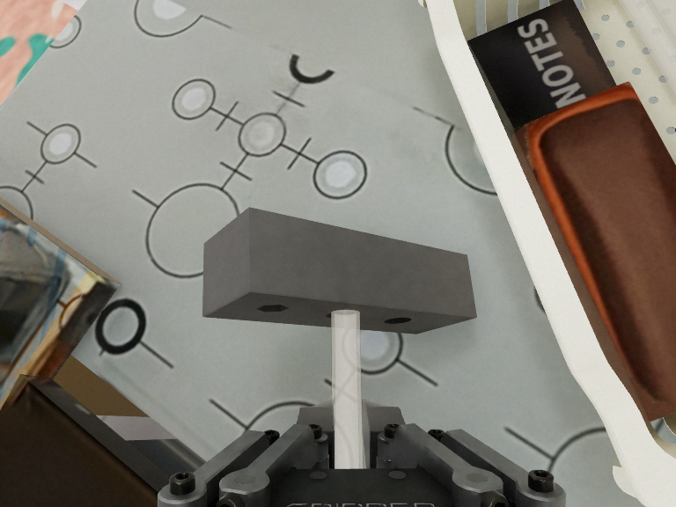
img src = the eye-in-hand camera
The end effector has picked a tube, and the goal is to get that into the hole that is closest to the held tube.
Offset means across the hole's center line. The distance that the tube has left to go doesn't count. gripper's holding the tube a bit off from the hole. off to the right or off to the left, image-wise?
to the right
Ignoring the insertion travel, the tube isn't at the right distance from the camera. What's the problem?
It's too close to the camera.
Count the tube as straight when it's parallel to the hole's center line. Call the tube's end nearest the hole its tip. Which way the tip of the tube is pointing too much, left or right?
It points too much to the right.
